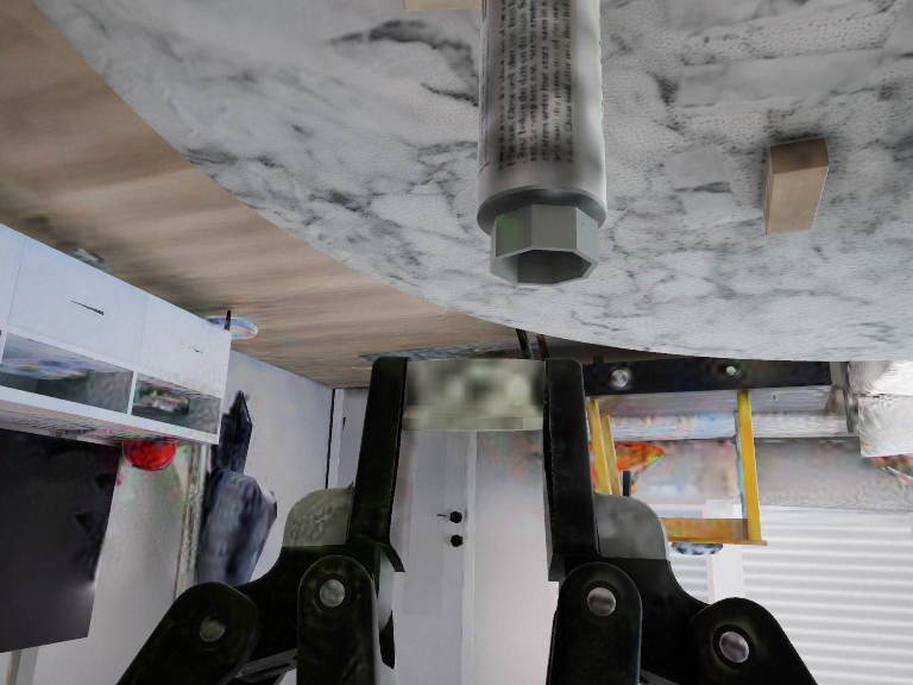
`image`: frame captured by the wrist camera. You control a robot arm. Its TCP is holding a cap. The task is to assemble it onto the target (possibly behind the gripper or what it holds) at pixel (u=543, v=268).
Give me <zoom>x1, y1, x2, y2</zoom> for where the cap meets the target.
<zoom>190, 50, 650, 510</zoom>
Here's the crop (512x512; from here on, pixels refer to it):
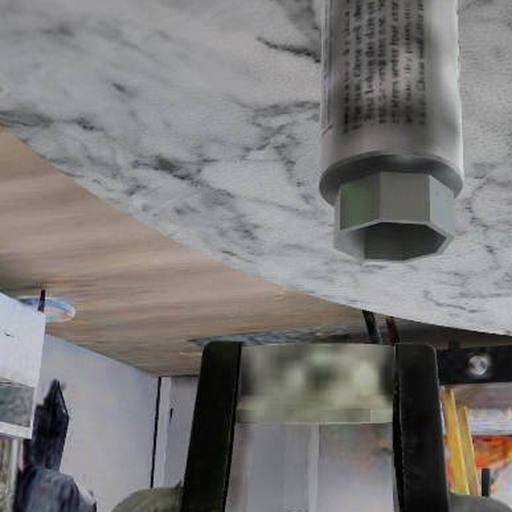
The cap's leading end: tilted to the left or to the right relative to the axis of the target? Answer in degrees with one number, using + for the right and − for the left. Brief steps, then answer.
Leading end at (317, 347)
10 mm back along its center line: (317, 404)
If it were straight, that would be at (316, 403)
The difference has a component of 0.5 px to the right
At about 5.66 px/mm, that's 0.5 / 5.66 = 0.1 mm
Its back end leans asin(0.1 / 10) = 1° that way, so its leading end points to the left
=> -1
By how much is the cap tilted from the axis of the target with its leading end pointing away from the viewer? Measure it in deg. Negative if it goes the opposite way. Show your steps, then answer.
If it were straight, the cap would be seen about 76° from end-on
It's seen about 87° from end-on
Its back end leans 87 - 76 = 11° away from the viewer, so its leading end points toward the viewer
=> -11
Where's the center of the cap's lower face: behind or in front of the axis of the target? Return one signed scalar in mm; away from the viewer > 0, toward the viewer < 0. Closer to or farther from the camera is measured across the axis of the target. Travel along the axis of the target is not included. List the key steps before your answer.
Leading end at (317, 347), target at (393, 242)
Gap along the axis ≈ 23.0 mm
Pushed straight on, it lands at (319, 228)
Its miss has a component of 14.7 px toward the viewer
Scale that way ≈ 2.01 px/mm
Offset = 14.7 / 2.01 = 7.3 mm
=> -7.3
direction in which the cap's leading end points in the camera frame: [0.00, -1.00, 0.09]
